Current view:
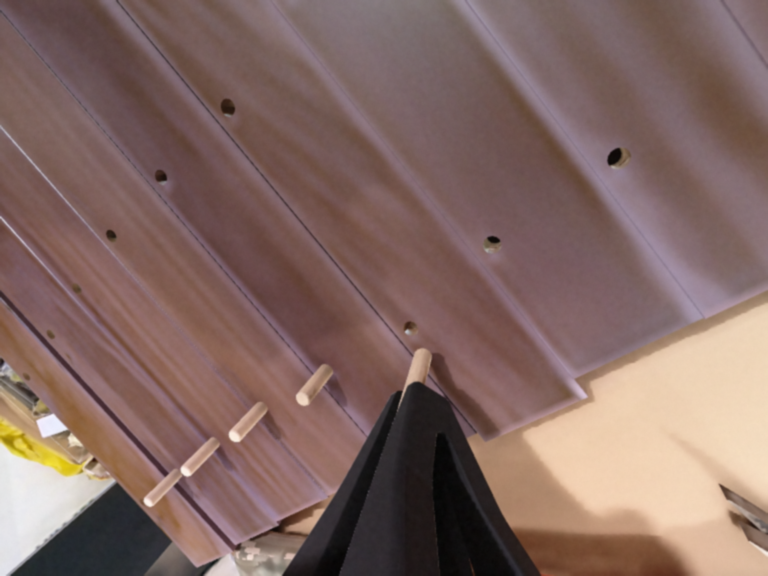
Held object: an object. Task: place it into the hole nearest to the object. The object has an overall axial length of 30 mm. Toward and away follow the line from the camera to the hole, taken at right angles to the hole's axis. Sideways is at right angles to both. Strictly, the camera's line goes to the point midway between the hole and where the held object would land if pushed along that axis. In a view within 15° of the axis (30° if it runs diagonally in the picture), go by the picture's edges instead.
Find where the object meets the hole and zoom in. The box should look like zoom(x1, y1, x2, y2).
zoom(380, 290, 480, 390)
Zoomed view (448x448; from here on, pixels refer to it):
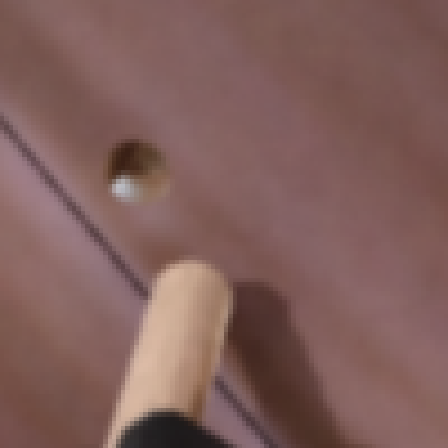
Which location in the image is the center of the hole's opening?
[137, 173]
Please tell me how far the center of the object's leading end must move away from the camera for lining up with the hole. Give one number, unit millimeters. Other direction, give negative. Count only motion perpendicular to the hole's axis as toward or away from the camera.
-1.4
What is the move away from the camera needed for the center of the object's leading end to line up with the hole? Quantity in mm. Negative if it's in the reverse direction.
-1.4
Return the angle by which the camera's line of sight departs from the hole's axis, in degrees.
30 degrees
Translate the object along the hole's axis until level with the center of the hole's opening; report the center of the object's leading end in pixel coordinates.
[219, 234]
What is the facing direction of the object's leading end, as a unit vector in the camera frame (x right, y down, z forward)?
[0.25, -0.49, 0.83]
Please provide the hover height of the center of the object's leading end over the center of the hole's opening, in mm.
8.3 mm
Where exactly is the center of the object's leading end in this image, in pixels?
[195, 287]
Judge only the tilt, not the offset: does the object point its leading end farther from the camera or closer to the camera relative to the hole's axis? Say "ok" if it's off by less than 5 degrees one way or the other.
closer
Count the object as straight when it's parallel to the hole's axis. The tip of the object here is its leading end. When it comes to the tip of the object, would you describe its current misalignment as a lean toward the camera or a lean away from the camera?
Toward
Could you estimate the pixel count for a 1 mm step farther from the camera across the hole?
11.2
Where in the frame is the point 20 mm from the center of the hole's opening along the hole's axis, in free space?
[63, 301]
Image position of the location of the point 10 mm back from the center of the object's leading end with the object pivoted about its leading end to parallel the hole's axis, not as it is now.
[162, 358]
